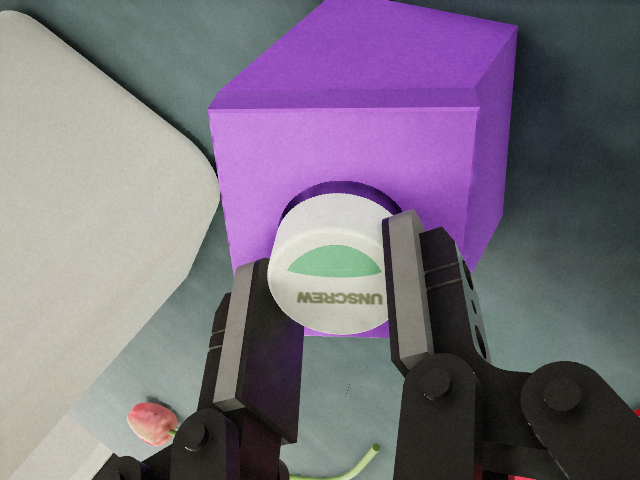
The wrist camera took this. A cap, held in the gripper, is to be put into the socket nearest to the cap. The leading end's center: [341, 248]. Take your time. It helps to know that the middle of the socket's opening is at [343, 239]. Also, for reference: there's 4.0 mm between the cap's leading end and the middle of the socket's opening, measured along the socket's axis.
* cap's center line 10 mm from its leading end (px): [337, 275]
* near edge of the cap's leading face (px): [347, 193]
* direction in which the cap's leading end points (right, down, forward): [0.12, -0.59, 0.80]
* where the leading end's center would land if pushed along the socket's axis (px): [342, 239]
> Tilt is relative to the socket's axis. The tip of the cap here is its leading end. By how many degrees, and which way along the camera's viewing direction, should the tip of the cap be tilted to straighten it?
2.1° away from the camera
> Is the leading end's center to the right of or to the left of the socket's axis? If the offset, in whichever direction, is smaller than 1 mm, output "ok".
ok
